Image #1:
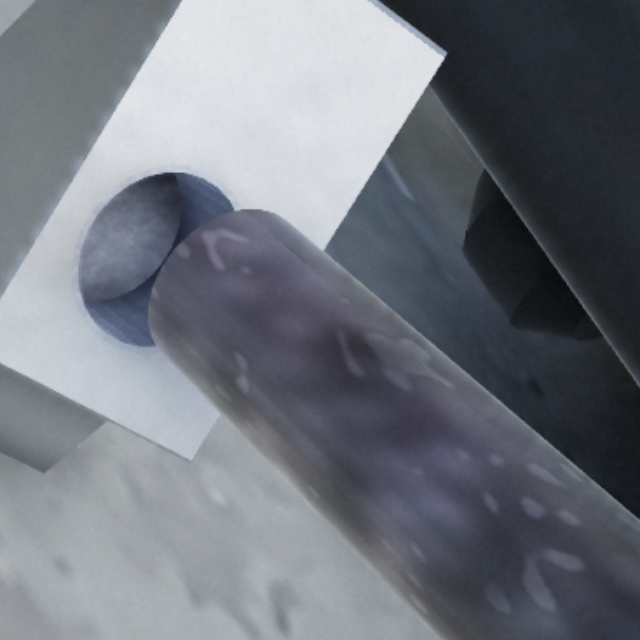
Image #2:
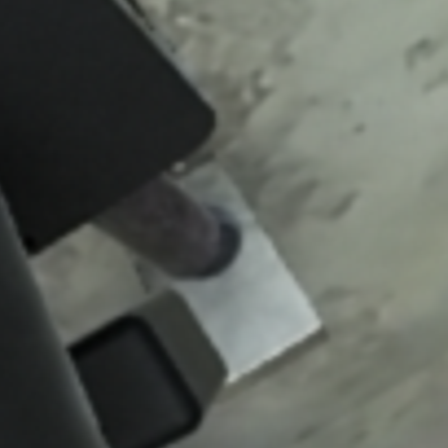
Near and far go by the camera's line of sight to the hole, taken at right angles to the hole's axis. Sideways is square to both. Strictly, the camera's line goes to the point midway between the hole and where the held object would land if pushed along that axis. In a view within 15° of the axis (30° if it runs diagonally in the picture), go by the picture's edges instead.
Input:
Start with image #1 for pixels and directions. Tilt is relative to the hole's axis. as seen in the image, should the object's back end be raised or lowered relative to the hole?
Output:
it should be raised.
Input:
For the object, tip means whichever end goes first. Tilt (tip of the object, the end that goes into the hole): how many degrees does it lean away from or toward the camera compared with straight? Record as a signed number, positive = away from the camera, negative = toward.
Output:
-8.0°
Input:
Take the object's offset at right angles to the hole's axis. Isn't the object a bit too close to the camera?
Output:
No
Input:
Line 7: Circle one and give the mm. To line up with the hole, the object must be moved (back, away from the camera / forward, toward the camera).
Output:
Forward, toward the camera, 4.5 mm
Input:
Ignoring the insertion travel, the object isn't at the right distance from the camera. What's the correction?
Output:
Bring it closer to the camera.
